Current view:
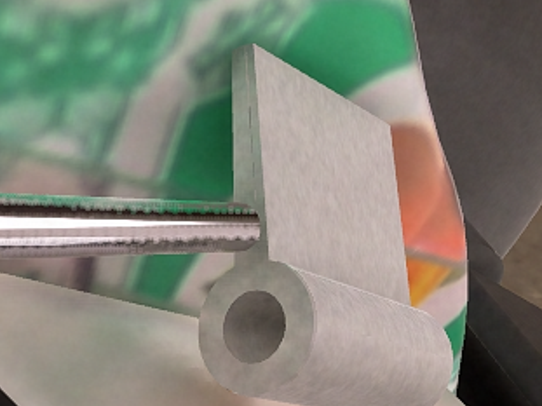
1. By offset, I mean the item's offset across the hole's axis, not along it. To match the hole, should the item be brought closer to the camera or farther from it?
Closer

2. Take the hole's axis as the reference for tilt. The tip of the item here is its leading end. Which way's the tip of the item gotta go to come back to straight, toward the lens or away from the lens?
Toward

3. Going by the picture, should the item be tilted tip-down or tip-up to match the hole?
tip-down

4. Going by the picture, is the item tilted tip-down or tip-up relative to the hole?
tip-up

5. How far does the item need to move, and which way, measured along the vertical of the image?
14.0 mm toward the bottom

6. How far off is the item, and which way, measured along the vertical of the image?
14.0 mm toward the top
